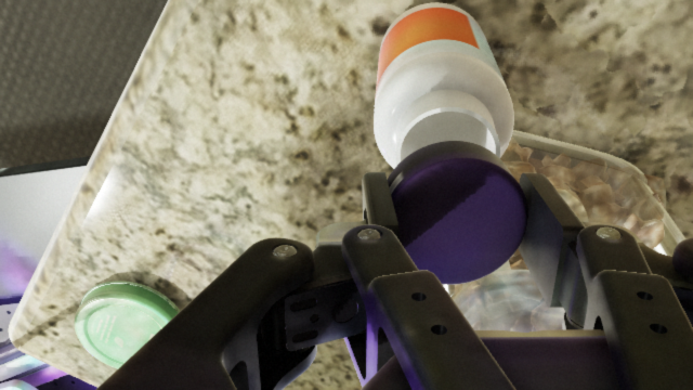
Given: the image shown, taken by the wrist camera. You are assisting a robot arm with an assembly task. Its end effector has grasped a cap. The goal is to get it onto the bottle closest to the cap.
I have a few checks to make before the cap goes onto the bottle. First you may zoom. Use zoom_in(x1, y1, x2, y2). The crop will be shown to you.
zoom_in(320, 20, 600, 300)
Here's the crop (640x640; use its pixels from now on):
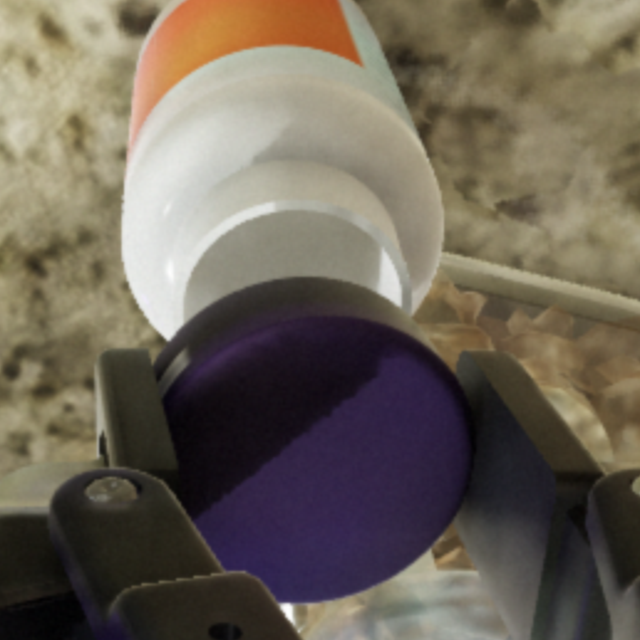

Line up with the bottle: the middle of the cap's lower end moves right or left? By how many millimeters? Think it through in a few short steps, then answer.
Leading end at x=289, y=417, bottle at x=291, y=309
Gap along the axis ≈ 24.3 mm
Pushed straight on, it lands at x=278, y=328
Its miss has a component of 15.1 px left
Scale that way ≈ 7.04 px/mm
Offset = 15.1 / 7.04 = 2.1 mm
Answer: 2.1 mm right

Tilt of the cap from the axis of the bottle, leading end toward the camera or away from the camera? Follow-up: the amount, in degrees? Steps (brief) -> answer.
Leading end at x=289, y=417
10 mm back along its center line: x=306, y=455
If it were straight, that would be at x=294, y=460
The difference has a component of 3.0 px toward the camera
At about 6.72 px/mm, that's 3.0 / 6.72 = 0.4 mm
Its back end leans asin(0.4 / 10) = 2° that way, so its leading end points away from the camera
Answer: 2° away

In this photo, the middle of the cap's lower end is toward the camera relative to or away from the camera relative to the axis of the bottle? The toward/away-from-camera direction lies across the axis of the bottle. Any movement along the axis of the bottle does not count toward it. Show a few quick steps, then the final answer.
Leading end at x=289, y=417, bottle at x=291, y=309
Gap along the axis ≈ 24.3 mm
Pushed straight on, it lands at x=278, y=328
Its miss has a component of 16.8 px away from the camera
Scale that way ≈ 6.09 px/mm
Offset = 16.8 / 6.09 = 2.8 mm
Answer: away

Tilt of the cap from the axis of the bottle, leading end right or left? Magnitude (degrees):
8° left

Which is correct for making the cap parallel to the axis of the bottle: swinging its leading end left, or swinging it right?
right
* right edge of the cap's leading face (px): x=442, y=387
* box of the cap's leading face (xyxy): [135, 274, 441, 546]
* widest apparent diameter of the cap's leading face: 312 px
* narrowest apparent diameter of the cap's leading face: 264 px
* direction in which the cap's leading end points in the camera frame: [-0.05, -0.46, 0.89]
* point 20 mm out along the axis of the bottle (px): x=301, y=380
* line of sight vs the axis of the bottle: 28°
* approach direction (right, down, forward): [0.08, -0.52, 0.85]
